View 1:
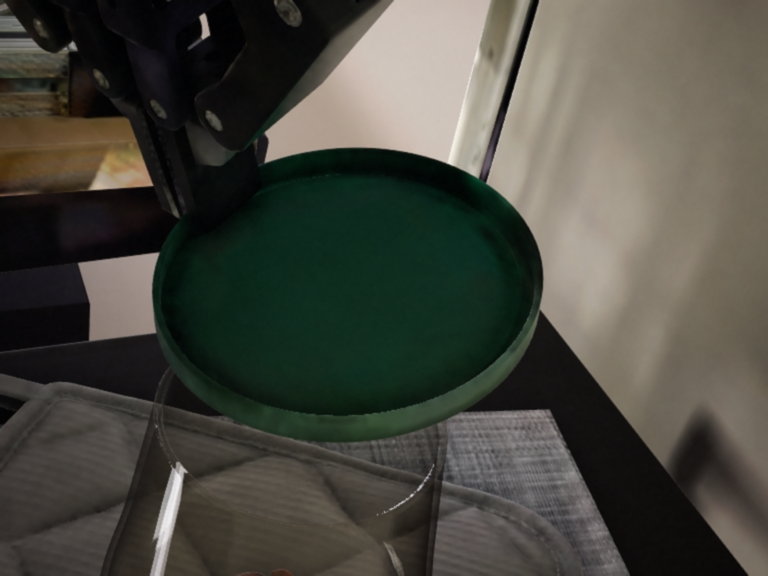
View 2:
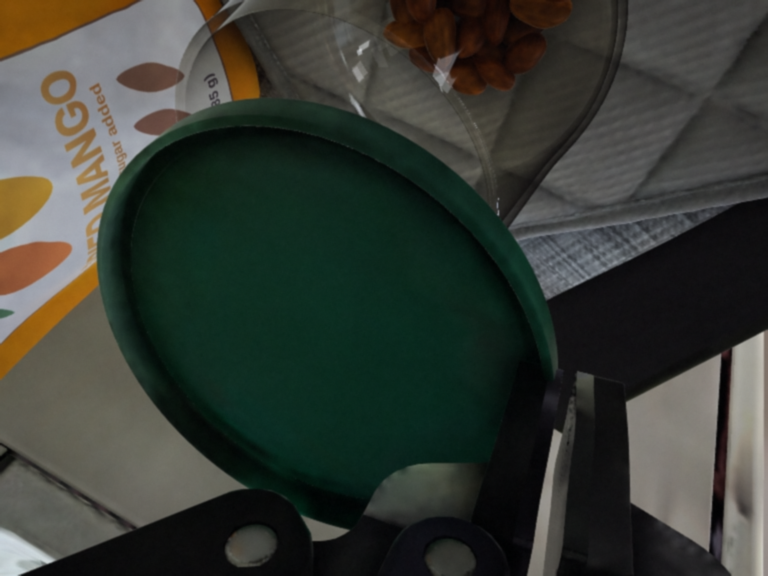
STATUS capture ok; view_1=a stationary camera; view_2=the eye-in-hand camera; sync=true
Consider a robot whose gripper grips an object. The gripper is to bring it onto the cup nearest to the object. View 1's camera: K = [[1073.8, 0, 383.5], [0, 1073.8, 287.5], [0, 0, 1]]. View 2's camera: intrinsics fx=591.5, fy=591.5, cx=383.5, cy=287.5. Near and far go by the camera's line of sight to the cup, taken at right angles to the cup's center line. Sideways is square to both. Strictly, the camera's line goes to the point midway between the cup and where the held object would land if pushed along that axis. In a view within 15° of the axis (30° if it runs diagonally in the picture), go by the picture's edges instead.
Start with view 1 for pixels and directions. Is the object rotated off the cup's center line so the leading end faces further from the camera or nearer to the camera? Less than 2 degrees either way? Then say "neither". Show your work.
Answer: If it were straight, the object would be seen about 53° from end-on
It's seen about 45° from end-on
Its rear end leans 53 - 45 = 8° nearer to the camera, so its leading end points further from the camera
So: further

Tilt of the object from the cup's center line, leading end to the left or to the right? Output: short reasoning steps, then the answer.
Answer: Leading end at (348, 288)
10 mm back along its center line: (347, 257)
If it were straight, that would be at (355, 254)
The difference has a component of 7.1 px to the left
At about 4.33 px/mm, that's 7.1 / 4.33 = 1.6 mm
Its rear end leans asin(1.6 / 10) = 9° that way, so its leading end points to the right
So: right

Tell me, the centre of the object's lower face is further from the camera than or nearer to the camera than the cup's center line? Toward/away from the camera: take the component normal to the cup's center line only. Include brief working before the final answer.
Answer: View 1: leading end at (348, 288), cup at (303, 413)
View 2: leading end at (314, 342), cup at (325, 183)
Let g be the gap along the axis, d the offset away from view 1's camera, and s the offset to the right in view 1
s ≈ 4.4 mm
In view 1 it looks 30.8 mm out along the axis: 0.72 g + 0.7 d - 0.01 s = 30.8
In view 2 it looks 17.5 mm across the axis (right is positive): 0.95 d - 0.31 s = 17.5
Solving: g = 23.5 mm, d = 19.9 mm
So: further

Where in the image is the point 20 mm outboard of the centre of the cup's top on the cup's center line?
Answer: (316, 349)

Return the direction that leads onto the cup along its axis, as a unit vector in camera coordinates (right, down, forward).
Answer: [-0.19, 0.78, 0.60]

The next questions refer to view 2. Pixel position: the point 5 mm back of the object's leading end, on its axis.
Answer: (302, 358)

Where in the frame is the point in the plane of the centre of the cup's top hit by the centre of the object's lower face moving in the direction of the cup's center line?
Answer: (366, 262)

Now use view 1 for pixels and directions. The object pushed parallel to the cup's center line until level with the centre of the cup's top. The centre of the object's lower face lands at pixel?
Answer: (332, 361)
